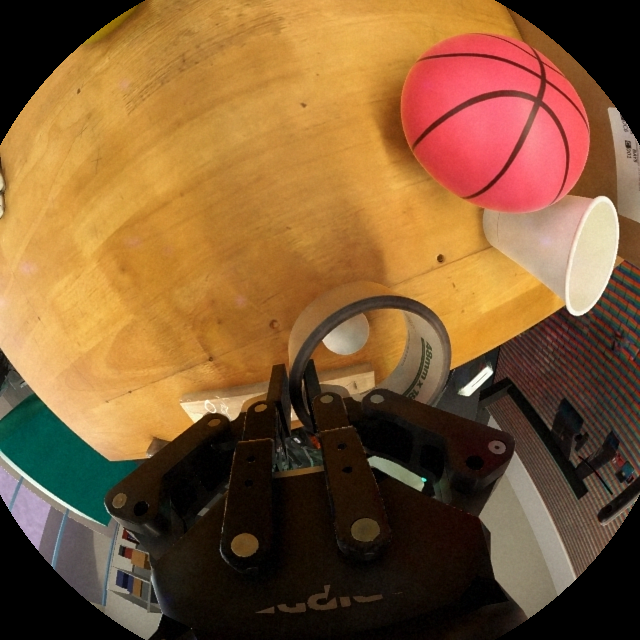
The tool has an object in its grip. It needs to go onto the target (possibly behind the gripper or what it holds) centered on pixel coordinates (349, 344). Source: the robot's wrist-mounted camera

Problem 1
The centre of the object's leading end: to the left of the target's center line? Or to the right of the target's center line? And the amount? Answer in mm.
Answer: 3.6 mm right
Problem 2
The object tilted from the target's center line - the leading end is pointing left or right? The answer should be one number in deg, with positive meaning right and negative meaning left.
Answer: -7
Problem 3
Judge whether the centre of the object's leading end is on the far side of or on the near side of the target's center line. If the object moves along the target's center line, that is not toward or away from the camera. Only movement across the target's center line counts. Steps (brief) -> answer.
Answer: Leading end at (355, 347), target at (349, 344)
Gap along the axis ≈ 13.9 mm
Pushed straight on, it lands at (351, 336)
Its miss has a component of 7.0 px to the near side
Scale that way ≈ 1.06 px/mm
Offset = 7.0 / 1.06 = 6.6 mm
So: near side
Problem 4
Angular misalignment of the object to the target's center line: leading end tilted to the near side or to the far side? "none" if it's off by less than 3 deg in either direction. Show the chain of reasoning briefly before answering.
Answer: If it were straight, the object would be seen about 40° from end-on
It's seen about 28° from end-on
Its back end leans 40 - 28 = 12° to the near side, so its leading end points to the far side
So: far side
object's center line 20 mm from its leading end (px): (364, 360)
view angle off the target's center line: 39 deg
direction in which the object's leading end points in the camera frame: [-0.14, -0.29, 0.95]
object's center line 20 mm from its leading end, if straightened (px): (362, 366)
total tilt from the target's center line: 14 deg
